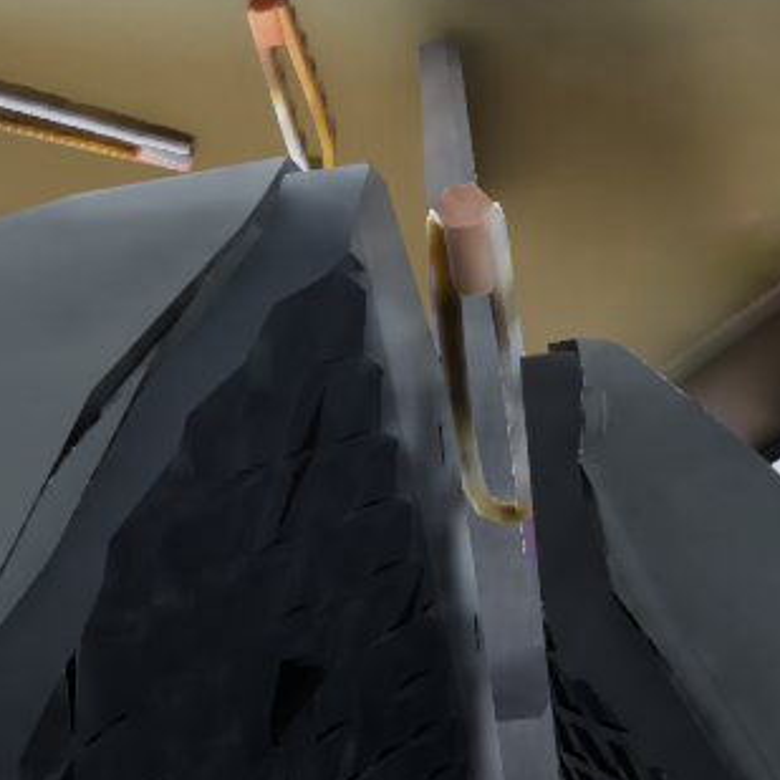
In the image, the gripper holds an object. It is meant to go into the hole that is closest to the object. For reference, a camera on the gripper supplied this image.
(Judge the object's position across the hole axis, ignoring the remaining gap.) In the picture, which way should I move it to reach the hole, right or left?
left

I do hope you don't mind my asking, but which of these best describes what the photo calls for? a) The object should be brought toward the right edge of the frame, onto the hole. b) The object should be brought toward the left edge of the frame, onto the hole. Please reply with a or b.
b

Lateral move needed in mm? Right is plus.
-2.1 mm

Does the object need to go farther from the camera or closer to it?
Closer to the camera, by 4.1 mm.

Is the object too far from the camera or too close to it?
Too far from the camera, by 4.1 mm.

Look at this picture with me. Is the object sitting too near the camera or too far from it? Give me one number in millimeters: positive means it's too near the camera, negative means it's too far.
-4.1 mm
